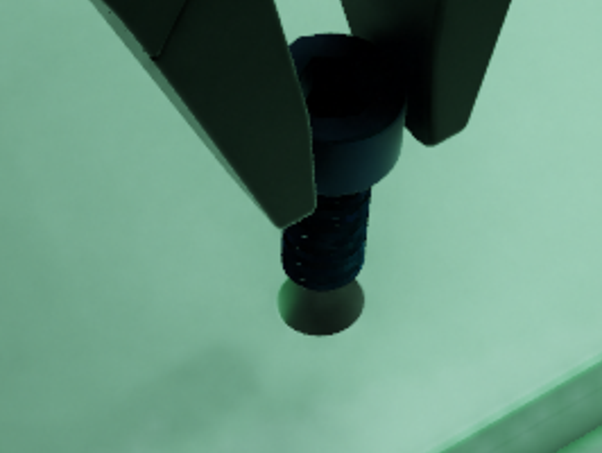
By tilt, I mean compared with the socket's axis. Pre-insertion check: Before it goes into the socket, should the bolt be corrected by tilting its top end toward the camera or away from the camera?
Its top end should be tilted 5° away from the camera.
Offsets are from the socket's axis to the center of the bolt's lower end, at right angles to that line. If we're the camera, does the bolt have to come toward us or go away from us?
away from us
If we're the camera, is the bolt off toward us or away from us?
toward us
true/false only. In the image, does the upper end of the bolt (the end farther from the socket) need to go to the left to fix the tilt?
true
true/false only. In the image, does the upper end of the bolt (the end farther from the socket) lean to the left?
false
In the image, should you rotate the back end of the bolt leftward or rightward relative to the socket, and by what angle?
Leftward, 4°
